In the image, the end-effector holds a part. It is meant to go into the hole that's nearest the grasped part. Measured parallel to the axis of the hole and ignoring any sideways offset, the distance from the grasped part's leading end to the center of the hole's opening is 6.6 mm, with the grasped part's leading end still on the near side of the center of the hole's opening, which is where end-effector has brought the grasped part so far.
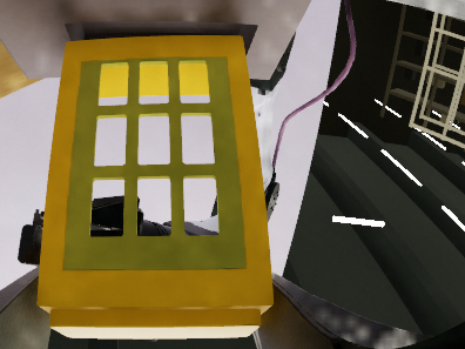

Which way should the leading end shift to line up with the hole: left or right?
right
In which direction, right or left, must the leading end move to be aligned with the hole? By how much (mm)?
right, 2.1 mm
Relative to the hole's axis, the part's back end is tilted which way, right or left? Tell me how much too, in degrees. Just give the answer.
right, 1°
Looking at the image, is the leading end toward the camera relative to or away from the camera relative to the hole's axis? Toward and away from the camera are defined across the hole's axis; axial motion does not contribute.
away
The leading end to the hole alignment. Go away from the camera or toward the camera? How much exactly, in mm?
toward, 4.0 mm
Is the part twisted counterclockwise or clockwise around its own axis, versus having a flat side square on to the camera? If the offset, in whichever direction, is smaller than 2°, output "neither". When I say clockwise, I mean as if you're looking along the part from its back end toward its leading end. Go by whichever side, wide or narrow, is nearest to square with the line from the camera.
counterclockwise
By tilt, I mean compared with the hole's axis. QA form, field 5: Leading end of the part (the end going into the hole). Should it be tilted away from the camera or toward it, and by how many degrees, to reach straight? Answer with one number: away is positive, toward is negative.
-15°
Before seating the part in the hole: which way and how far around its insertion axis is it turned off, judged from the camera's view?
counterclockwise 2°
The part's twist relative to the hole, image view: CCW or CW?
CCW
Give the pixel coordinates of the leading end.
(155, 66)
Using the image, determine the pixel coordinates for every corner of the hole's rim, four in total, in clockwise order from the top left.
(62, 23), (258, 25), (241, 71), (81, 69)
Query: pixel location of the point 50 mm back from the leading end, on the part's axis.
(155, 181)
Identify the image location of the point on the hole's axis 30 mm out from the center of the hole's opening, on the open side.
(160, 119)
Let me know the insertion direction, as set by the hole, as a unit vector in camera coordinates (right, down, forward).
[0.02, -1.00, 0.05]
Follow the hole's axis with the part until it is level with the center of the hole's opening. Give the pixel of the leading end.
(155, 51)
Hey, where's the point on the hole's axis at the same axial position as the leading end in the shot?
(160, 62)
